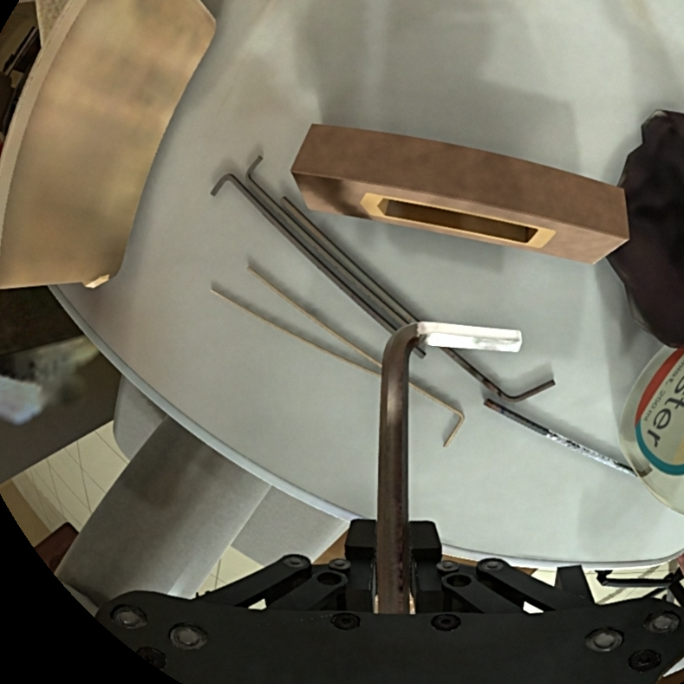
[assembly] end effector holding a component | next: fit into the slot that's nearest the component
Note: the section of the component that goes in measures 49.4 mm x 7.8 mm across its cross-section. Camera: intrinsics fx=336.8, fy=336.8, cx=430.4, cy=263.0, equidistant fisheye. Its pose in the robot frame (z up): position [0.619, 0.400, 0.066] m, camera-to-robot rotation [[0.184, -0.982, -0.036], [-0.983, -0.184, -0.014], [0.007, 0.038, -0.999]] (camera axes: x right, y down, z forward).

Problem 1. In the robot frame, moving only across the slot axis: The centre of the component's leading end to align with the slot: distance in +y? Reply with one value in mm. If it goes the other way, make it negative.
6.7

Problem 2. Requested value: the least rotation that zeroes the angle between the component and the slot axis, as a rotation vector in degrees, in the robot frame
[-3, -20, -8]

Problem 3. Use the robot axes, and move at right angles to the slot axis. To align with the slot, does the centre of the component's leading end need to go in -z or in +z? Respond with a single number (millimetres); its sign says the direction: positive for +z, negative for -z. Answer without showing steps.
21.0

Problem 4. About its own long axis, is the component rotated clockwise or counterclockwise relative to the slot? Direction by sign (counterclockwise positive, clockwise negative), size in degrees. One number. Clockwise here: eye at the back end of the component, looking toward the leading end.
-2

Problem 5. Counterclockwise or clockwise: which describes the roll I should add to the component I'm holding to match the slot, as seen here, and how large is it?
Counterclockwise, 2°.

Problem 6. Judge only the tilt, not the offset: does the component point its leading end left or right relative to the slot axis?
Left

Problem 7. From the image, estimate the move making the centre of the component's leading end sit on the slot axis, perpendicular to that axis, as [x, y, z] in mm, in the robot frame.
[8.6, 6.7, 21.0]

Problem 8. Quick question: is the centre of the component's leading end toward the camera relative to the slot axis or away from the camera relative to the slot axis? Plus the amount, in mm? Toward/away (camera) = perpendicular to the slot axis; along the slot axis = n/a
Away, 23.2 mm

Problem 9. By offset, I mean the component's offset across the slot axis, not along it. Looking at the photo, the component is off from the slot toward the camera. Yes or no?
No

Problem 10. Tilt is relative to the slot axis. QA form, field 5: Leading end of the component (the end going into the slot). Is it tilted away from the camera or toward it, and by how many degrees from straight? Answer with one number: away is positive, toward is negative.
19°

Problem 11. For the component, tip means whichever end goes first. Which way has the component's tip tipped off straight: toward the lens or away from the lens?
Away from the lens, by 19°.

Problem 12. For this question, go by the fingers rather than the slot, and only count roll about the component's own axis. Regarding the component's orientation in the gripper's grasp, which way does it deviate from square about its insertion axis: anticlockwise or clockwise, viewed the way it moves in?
Clockwise
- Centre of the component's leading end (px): (453, 323)
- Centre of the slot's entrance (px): (456, 220)
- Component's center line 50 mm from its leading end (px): (461, 463)
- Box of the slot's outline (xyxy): [376, 199, 538, 242]
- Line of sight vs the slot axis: 62°
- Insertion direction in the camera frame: [0.17, -0.92, 0.35]
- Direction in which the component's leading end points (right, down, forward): [-0.02, -0.77, 0.63]
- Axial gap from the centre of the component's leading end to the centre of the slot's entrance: 29.5 mm
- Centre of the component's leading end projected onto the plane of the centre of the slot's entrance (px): (464, 250)
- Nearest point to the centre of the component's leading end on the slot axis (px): (442, 307)
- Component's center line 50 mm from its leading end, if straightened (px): (431, 458)
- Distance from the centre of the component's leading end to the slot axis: 23.7 mm
